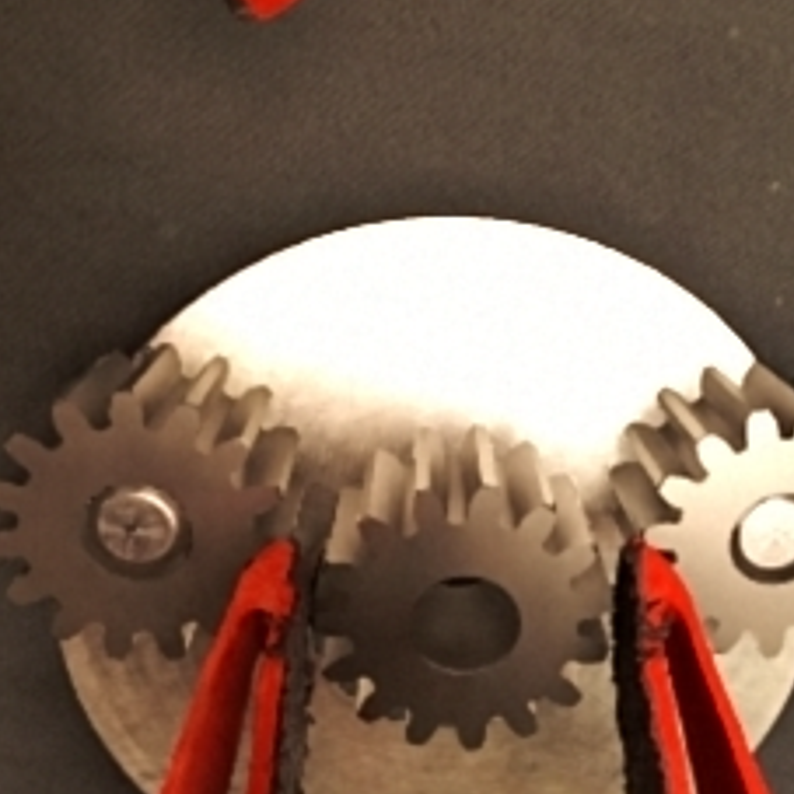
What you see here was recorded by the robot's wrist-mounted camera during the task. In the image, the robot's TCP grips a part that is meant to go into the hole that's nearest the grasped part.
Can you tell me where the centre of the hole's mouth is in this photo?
[451, 609]

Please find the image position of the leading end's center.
[459, 544]

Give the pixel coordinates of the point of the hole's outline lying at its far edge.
[463, 727]

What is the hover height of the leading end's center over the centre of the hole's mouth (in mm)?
11

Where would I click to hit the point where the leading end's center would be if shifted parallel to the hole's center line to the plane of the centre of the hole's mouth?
[455, 517]

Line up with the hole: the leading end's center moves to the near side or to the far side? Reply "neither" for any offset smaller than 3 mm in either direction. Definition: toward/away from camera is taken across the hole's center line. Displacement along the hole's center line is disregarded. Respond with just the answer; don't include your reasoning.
Far side

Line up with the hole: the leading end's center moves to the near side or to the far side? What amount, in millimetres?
18 mm to the far side

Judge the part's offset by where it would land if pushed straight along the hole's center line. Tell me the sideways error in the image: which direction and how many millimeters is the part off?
Right, 2 mm

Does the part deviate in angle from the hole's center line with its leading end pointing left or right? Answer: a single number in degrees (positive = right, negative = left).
1

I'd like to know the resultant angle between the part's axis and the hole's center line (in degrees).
1
